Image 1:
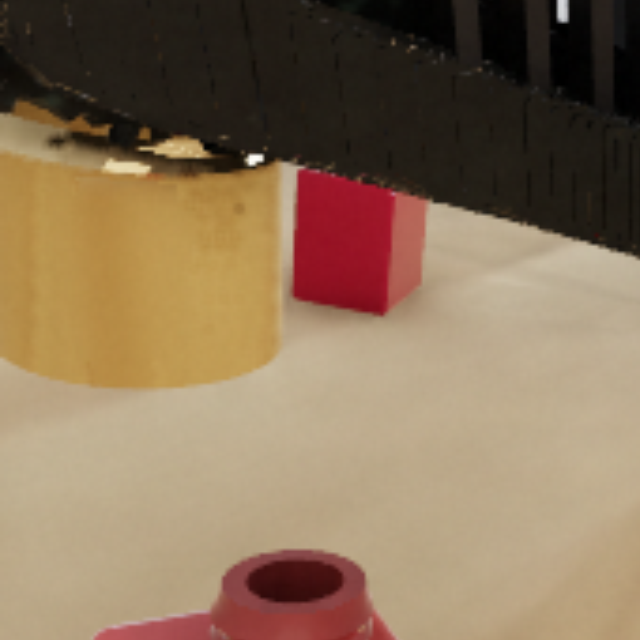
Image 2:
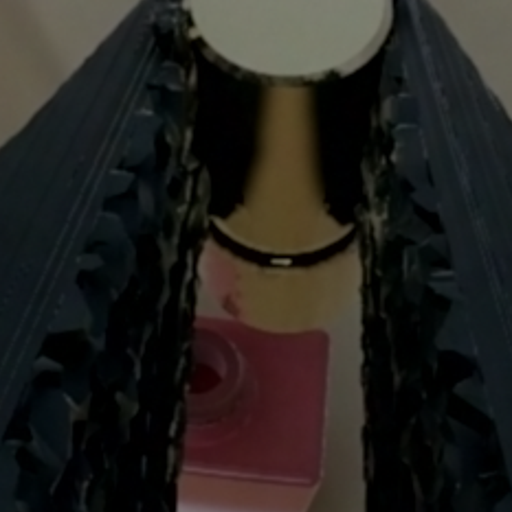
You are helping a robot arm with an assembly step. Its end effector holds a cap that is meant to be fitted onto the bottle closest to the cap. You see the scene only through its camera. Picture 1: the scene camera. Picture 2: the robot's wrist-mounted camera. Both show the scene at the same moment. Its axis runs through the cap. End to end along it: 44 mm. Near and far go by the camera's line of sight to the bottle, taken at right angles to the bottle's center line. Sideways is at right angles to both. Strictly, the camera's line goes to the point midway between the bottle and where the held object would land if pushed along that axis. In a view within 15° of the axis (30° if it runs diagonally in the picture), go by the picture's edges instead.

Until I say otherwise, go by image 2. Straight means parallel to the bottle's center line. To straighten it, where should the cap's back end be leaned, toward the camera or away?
It should be leaned toward the camera.
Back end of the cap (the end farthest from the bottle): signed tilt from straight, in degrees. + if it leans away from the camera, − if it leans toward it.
3°
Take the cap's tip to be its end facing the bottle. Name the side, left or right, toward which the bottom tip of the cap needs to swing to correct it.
left
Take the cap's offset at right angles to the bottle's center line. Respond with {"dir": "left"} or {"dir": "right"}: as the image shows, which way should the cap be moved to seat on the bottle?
{"dir": "left"}
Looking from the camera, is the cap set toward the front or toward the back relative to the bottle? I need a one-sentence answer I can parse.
It is set toward the back.
